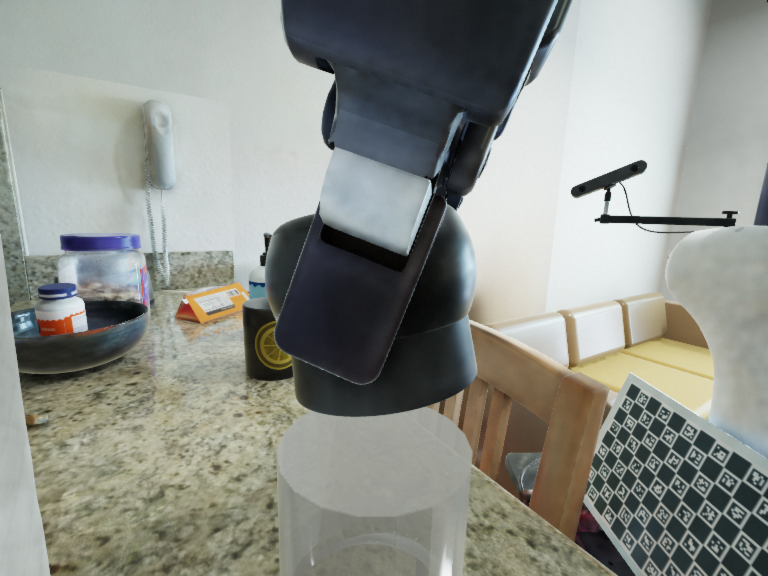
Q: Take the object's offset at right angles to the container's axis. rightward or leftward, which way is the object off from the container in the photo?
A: rightward

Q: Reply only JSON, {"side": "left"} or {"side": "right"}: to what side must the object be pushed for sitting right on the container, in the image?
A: {"side": "left"}

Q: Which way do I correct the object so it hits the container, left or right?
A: left

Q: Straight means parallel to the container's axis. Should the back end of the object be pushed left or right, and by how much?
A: Right, 10°

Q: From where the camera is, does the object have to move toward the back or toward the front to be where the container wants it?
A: front

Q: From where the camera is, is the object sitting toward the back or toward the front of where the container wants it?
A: back

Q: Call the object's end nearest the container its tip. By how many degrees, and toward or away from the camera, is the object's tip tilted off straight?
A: 5 degrees, toward the camera.

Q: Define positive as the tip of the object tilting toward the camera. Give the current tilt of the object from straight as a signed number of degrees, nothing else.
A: 5
